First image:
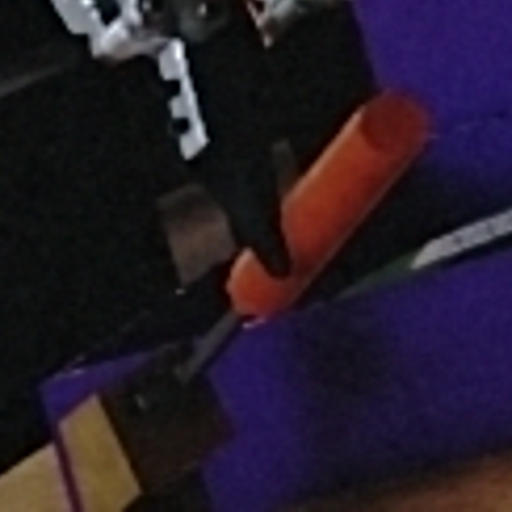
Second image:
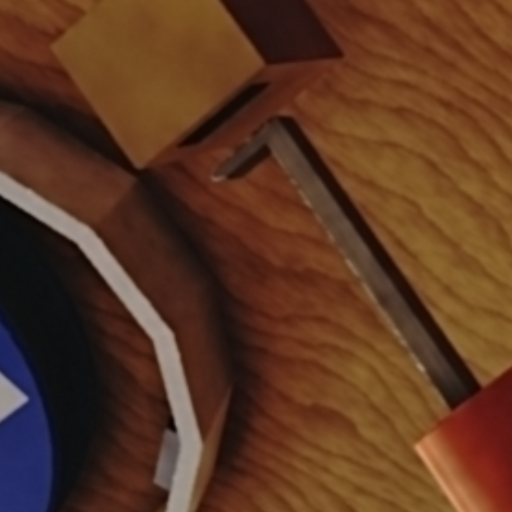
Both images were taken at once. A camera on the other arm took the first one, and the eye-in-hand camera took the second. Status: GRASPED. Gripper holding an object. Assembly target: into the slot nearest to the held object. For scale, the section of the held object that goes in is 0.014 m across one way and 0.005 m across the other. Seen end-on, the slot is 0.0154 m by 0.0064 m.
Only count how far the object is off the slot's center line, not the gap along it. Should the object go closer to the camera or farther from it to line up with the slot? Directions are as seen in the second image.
Closer
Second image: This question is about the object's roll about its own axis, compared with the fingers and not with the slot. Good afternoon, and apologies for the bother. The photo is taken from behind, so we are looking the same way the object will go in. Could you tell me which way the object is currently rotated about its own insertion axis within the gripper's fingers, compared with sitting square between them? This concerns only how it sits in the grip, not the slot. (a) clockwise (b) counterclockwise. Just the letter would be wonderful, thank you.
b
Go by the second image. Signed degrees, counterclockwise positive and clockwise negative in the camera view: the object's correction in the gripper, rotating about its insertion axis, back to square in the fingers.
-6°
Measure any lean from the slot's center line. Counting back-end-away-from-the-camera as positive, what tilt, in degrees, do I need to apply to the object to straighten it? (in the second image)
8 degrees
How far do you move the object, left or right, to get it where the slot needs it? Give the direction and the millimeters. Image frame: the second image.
0.6 mm left
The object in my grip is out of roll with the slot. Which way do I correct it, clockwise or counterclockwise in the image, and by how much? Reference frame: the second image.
Counterclockwise, by 3°.
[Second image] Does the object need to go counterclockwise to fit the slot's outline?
Yes
